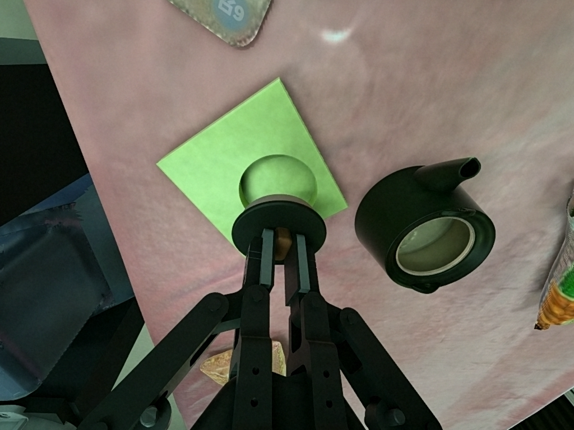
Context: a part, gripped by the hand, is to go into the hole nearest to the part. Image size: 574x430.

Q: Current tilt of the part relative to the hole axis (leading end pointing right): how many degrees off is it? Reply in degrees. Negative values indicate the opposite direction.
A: 0
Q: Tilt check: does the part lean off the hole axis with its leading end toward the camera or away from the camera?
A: toward
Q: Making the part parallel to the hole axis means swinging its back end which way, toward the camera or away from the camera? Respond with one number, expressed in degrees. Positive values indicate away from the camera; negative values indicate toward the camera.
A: -12
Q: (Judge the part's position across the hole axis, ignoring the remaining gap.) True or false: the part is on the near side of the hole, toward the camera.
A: False
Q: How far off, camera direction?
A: 4.9 mm too far from the camera.
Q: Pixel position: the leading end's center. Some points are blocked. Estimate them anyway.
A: (279, 222)
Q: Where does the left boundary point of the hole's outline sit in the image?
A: (238, 193)
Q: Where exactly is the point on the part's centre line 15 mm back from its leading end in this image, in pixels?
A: (279, 239)
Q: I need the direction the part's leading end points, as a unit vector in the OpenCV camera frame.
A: [-0.03, -0.70, 0.72]
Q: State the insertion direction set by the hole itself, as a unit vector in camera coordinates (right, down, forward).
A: [-0.04, -0.54, 0.84]
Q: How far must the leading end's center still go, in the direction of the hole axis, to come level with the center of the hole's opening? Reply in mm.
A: 35.1 mm
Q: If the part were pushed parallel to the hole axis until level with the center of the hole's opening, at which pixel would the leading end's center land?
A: (278, 197)
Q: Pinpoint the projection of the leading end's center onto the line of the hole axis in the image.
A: (279, 216)
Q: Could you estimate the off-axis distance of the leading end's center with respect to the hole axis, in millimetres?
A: 4.9 mm
